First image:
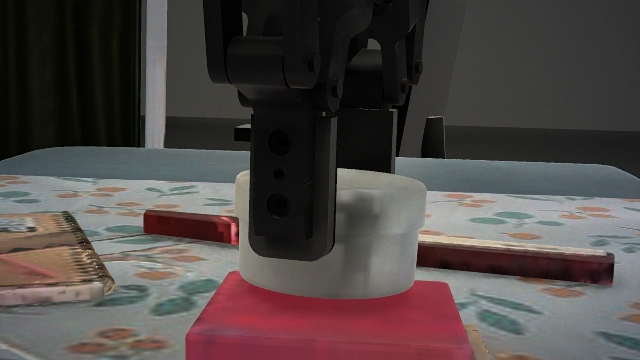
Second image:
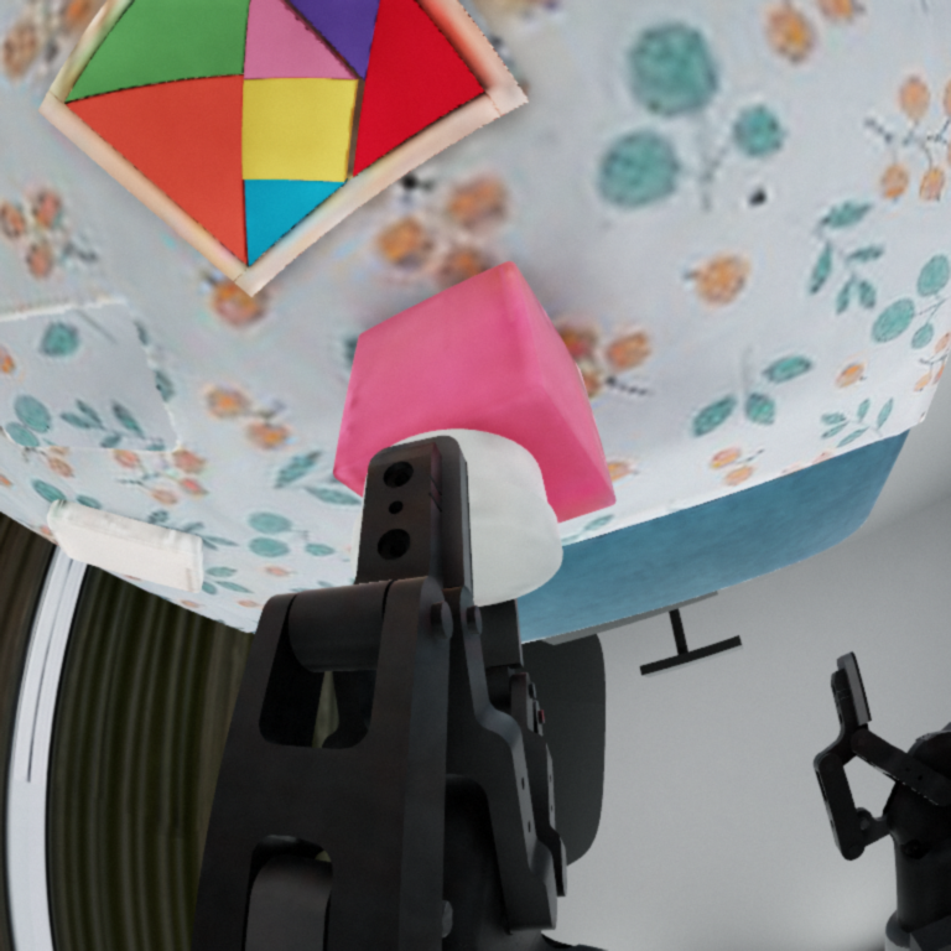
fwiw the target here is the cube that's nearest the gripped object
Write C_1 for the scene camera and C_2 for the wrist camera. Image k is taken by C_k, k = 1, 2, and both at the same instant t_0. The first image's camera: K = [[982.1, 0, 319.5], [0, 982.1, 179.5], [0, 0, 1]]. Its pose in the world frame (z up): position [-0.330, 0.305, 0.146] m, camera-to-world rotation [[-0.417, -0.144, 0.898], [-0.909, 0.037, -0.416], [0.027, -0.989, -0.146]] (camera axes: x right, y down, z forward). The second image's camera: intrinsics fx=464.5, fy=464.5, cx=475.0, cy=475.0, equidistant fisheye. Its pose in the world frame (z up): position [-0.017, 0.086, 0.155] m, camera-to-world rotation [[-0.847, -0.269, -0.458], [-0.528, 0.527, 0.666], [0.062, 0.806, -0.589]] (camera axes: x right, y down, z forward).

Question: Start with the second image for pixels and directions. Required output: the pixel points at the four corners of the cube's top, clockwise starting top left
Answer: (329, 476), (551, 381), (617, 505), (445, 559)
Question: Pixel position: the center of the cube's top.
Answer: (486, 492)
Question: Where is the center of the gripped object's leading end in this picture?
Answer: (453, 483)
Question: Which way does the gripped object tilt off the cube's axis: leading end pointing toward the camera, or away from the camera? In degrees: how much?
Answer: away, 2°
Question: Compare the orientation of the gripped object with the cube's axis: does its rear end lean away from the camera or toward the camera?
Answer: toward
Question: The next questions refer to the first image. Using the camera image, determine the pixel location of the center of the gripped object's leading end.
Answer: (326, 278)
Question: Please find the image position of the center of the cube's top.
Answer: (334, 304)
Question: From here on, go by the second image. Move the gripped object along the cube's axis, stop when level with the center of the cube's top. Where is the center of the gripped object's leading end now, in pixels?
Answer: (453, 474)
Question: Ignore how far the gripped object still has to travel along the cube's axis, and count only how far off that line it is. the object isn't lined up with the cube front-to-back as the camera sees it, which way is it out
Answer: forward, toward the camera
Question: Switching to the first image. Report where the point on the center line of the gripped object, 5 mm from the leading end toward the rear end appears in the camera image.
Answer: (326, 262)
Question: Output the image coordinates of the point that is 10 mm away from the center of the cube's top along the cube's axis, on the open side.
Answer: (335, 269)
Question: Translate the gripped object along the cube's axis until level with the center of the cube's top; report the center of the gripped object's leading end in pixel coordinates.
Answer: (325, 290)
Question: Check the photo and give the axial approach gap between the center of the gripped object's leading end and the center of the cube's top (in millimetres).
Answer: 3.5 mm
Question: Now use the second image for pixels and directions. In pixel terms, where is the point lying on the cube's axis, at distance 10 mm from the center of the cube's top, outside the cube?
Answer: (488, 519)
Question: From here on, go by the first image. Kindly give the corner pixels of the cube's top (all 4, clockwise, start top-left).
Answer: (229, 269), (459, 280), (473, 349), (178, 334)
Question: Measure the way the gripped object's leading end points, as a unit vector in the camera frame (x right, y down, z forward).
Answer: [-0.05, 0.99, 0.13]
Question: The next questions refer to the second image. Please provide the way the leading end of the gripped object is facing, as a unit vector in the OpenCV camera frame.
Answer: [-0.07, -0.79, 0.61]
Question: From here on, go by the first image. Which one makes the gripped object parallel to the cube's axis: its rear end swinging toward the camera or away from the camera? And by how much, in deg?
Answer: toward, 1°
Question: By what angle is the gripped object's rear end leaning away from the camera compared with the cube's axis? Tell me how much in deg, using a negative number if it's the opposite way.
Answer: 1
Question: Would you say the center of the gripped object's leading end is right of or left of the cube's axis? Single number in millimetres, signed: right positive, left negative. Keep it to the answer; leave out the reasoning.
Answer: -2.7
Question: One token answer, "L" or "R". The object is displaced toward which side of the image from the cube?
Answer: L
